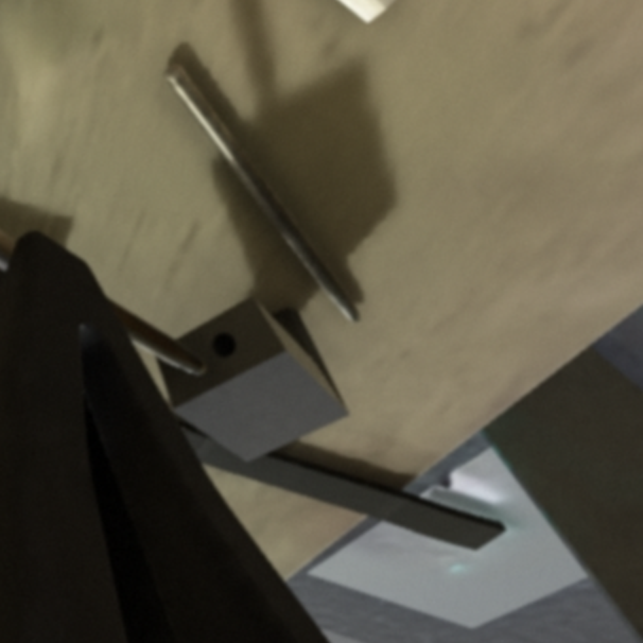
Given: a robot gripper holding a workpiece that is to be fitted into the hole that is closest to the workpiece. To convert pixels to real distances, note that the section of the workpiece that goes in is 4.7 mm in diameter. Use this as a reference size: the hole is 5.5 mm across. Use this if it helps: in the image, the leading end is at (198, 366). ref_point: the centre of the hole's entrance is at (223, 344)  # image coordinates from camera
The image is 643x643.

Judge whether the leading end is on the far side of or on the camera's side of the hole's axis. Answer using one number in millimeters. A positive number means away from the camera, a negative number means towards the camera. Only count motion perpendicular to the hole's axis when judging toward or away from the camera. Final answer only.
1.1
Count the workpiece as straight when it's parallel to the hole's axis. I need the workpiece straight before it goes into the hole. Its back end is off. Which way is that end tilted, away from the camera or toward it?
Toward the camera.
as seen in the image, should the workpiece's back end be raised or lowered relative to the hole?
it should be raised.
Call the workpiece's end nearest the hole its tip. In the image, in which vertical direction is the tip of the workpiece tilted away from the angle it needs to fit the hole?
Up
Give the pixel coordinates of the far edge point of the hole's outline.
(214, 337)
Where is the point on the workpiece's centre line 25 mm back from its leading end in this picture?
(137, 330)
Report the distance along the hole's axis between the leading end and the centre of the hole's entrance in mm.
1.0 mm
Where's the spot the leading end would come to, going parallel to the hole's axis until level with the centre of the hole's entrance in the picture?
(200, 368)
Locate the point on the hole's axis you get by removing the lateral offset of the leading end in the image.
(221, 342)
